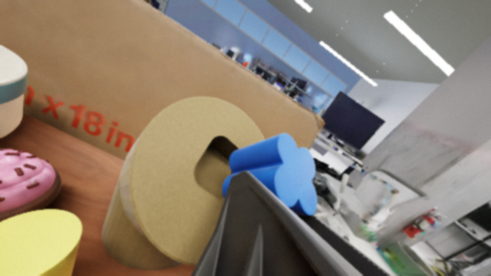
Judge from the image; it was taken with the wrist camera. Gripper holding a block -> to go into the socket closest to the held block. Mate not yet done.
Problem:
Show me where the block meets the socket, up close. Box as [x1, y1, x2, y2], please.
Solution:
[160, 80, 340, 260]
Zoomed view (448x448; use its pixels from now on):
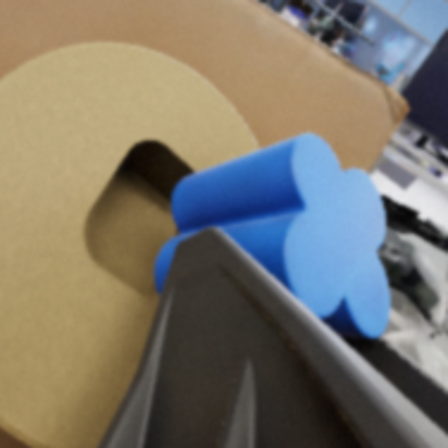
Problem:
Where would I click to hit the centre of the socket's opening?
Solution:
(164, 221)
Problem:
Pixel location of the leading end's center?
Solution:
(215, 249)
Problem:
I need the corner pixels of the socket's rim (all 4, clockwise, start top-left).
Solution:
(145, 125), (231, 204), (184, 324), (66, 245)
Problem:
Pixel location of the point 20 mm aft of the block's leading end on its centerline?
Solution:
(270, 242)
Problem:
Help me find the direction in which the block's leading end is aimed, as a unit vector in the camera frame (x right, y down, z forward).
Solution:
[-0.66, 0.28, 0.70]
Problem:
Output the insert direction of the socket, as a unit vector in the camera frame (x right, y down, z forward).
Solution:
[-0.67, 0.26, 0.69]
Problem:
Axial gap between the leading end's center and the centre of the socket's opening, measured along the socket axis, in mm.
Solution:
5.3 mm
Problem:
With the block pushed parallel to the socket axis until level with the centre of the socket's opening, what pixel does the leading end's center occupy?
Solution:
(203, 250)
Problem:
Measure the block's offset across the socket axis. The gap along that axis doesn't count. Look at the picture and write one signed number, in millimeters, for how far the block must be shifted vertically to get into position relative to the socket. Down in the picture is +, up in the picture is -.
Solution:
-9.5 mm
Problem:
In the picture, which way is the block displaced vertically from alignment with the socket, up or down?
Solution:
Down
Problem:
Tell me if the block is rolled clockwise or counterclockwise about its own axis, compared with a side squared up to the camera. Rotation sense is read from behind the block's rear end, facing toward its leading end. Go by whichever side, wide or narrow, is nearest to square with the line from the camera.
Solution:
Clockwise
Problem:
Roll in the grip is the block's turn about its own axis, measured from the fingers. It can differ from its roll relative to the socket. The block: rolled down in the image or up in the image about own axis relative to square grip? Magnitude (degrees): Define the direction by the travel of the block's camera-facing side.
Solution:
5° down
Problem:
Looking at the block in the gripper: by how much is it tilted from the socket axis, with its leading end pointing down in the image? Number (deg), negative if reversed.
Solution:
+1
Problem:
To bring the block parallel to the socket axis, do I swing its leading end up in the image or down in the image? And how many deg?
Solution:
1° up
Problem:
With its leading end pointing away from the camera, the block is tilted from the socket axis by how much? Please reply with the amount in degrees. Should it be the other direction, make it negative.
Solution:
+1
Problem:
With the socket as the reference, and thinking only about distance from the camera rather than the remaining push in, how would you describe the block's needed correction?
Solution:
Closer to the camera
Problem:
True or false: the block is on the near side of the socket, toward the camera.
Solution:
False
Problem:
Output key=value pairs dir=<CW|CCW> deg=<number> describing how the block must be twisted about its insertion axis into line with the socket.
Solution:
dir=CW deg=14
